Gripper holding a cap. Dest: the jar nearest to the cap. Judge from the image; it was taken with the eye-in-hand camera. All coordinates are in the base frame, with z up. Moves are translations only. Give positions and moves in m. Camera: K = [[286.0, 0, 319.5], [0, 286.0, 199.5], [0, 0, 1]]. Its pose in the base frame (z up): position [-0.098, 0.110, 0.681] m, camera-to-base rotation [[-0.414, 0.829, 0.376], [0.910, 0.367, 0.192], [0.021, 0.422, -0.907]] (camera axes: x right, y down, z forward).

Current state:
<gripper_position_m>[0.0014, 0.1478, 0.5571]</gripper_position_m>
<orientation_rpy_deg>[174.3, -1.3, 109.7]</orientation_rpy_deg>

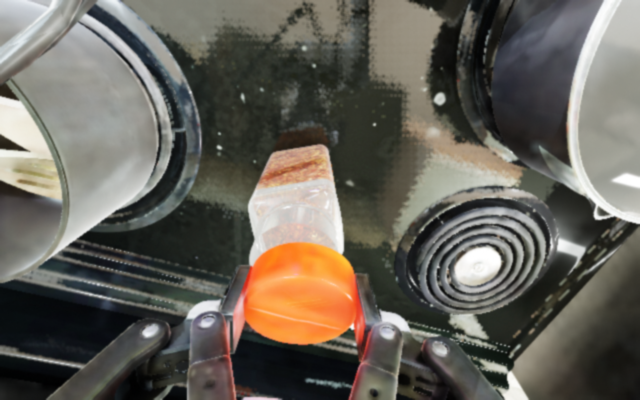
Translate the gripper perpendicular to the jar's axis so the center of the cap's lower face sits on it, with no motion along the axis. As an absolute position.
[-0.0011, 0.1415, 0.5571]
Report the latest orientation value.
[174.3, -1.3, 109.7]
